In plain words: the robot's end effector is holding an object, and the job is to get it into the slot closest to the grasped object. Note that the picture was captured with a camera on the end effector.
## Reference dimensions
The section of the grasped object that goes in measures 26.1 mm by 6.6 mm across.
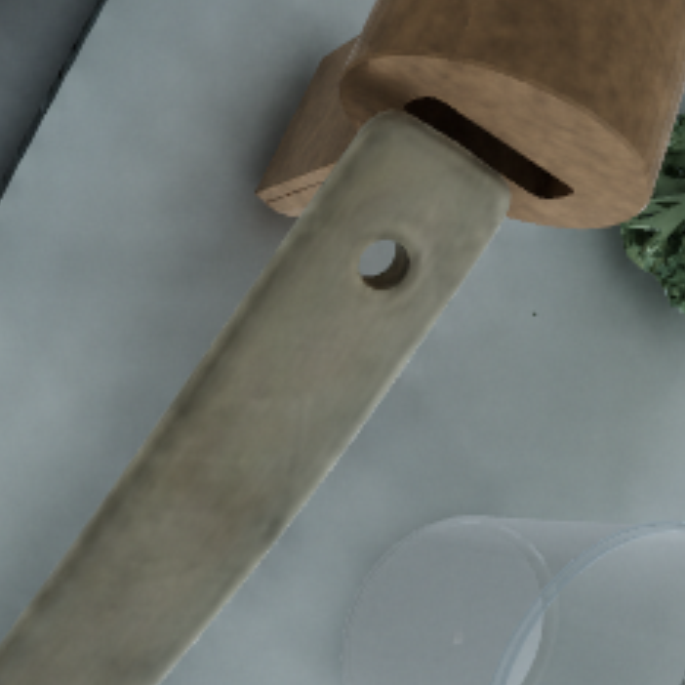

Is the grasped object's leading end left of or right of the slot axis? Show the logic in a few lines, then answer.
Leading end at (456, 141), slot at (490, 150)
Gap along the axis ≈ 2.2 mm
Pushed straight in, it lands at (461, 129)
Its miss has a component of 34.5 px left
Scale that way ≈ 6.8 px/mm
Offset = 34.5 / 6.8 = 5.1 mm
Final answer: left
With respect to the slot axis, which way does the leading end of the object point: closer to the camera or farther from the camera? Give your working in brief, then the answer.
If it were straight, the object would be seen about 67° from end-on
It's seen about 89° from end-on
Its tail end leans 89 - 67 = 22° farther from the camera, so its leading end points closer to the camera
Final answer: closer
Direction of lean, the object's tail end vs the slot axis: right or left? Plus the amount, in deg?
11 degrees left
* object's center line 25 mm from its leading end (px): (359, 285)
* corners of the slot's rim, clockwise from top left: (397, 105), (430, 93), (580, 193), (542, 201)
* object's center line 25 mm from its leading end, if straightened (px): (388, 296)
